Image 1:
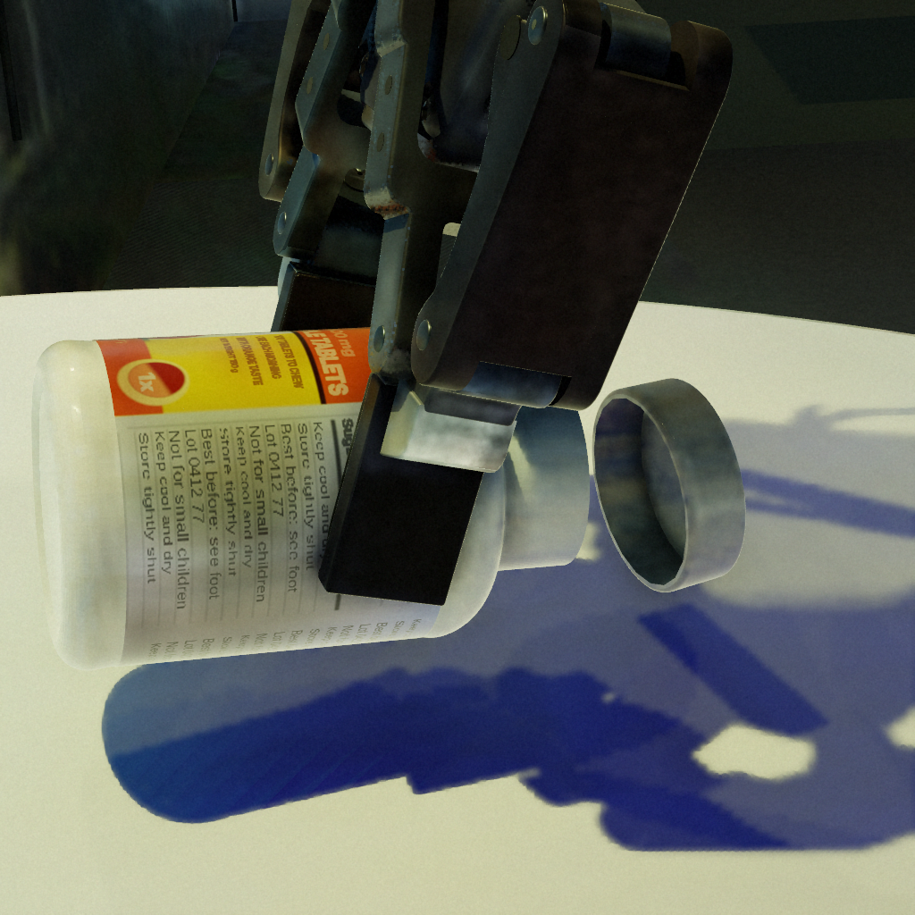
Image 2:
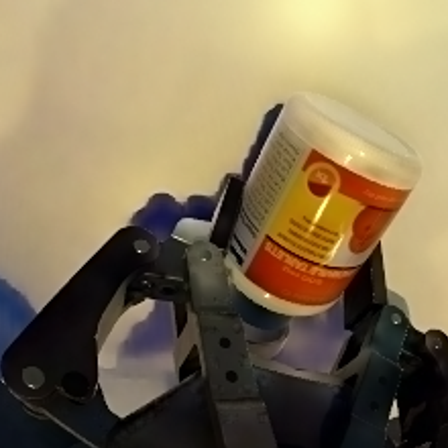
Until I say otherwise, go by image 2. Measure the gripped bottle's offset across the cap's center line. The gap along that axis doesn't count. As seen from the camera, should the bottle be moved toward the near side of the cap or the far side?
far

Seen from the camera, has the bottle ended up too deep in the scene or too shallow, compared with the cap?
Too shallow

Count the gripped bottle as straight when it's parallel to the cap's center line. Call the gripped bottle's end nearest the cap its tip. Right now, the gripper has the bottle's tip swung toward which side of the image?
Left

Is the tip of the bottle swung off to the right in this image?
No.

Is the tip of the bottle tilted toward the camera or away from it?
away

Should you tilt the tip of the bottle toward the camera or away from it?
toward
